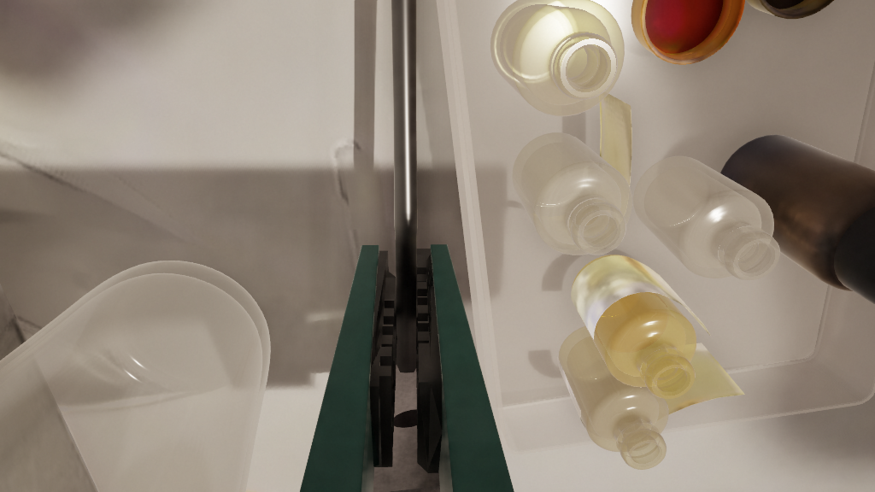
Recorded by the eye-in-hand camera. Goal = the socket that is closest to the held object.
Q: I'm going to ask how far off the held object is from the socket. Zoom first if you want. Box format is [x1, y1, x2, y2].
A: [290, 262, 520, 492]
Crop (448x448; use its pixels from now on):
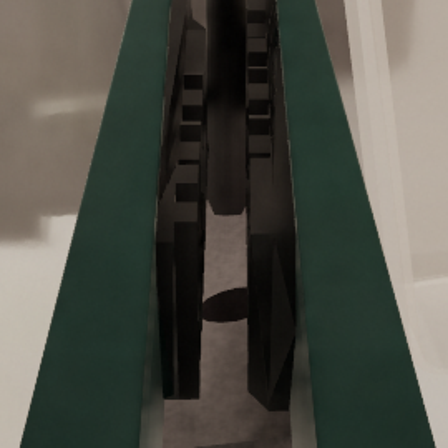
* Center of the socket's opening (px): x=235, y=304
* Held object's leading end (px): x=228, y=214
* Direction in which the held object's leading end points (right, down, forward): [-0.01, 0.96, 0.29]
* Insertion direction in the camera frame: [0.12, 0.89, 0.44]
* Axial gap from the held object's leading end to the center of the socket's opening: 9.0 mm
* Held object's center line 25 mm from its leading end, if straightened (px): x=199, y=57
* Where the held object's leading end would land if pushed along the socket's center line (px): x=237, y=265
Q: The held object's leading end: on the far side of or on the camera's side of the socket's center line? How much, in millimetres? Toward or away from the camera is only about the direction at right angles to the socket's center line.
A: Far side, 7.6 mm
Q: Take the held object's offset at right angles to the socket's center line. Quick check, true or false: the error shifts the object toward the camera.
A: False
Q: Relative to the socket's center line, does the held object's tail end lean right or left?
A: Right
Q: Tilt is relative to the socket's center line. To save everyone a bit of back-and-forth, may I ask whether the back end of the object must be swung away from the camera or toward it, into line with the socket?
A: Toward
